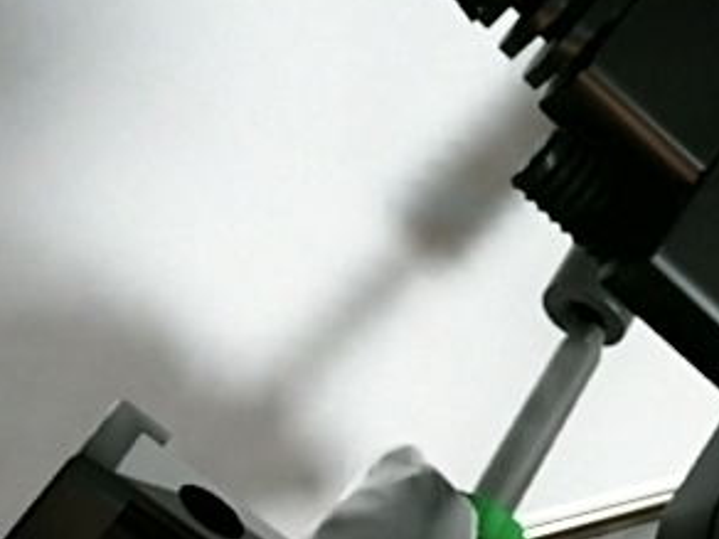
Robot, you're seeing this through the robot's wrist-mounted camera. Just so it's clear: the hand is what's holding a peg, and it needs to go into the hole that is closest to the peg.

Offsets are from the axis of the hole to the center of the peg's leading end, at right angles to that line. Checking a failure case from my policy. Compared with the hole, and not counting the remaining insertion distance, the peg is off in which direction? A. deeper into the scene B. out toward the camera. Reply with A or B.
B
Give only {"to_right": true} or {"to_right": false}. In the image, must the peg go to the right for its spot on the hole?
{"to_right": false}
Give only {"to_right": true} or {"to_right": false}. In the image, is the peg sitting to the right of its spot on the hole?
{"to_right": true}
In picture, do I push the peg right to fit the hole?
No
